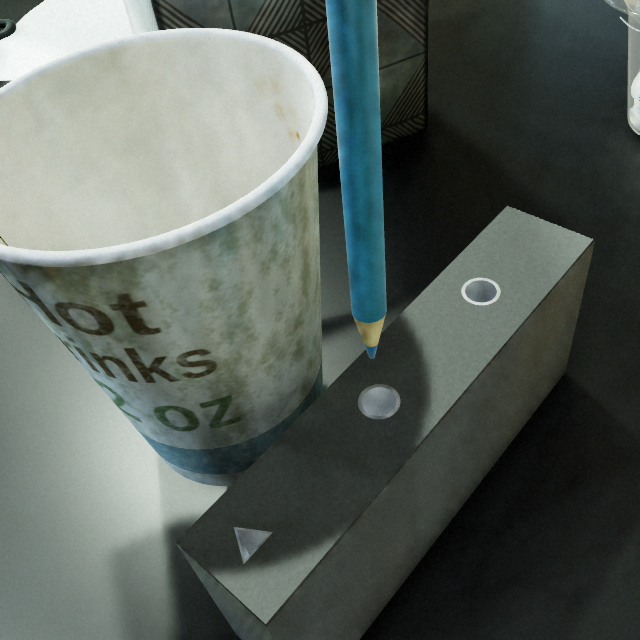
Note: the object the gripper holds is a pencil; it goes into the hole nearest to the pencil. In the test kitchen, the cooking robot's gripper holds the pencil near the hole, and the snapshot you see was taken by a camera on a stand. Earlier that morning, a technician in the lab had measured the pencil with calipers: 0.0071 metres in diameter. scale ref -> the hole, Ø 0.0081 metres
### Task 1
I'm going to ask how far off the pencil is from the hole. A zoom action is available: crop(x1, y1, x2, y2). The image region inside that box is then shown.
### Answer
crop(290, 240, 480, 430)
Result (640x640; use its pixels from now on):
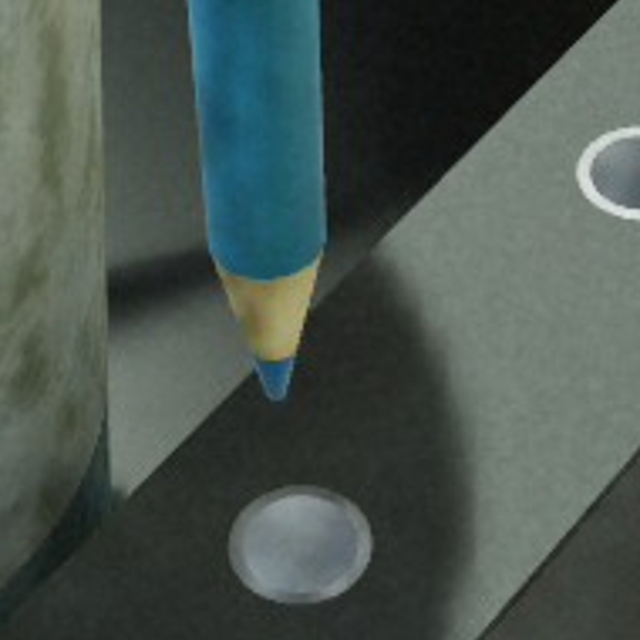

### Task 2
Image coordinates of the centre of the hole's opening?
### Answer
[299, 543]

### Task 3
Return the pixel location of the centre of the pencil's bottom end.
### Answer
[275, 395]

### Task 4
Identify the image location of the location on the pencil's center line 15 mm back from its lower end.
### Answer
[266, 232]

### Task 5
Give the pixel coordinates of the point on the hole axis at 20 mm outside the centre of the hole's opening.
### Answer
[280, 361]

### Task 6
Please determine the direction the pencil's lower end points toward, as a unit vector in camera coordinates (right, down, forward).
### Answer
[0.09, 0.69, 0.72]

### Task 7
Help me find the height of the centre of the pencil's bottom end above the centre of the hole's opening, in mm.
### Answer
16.0 mm

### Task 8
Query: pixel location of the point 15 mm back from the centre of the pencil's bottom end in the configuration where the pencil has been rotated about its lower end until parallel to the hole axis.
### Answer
[258, 240]

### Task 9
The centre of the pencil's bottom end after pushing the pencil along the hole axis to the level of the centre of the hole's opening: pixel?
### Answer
[291, 538]

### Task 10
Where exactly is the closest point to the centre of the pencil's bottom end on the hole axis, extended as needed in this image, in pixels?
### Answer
[284, 400]

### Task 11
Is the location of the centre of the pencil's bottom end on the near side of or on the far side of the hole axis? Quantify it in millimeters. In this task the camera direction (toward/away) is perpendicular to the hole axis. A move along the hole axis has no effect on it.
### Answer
far side, 0.5 mm

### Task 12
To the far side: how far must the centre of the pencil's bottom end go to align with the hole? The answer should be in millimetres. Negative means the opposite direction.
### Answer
-0.5

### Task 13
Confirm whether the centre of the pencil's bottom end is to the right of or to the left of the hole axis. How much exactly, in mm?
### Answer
left, 0.5 mm

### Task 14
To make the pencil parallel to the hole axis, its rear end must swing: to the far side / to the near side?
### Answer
near side

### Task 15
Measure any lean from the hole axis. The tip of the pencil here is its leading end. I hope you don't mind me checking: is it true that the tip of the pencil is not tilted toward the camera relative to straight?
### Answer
No

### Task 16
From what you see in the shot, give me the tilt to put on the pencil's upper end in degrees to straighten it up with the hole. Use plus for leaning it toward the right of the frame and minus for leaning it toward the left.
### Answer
-2°

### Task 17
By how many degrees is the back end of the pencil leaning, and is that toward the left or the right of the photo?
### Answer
2°, toward the right.

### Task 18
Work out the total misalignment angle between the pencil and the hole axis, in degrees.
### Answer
3 degrees
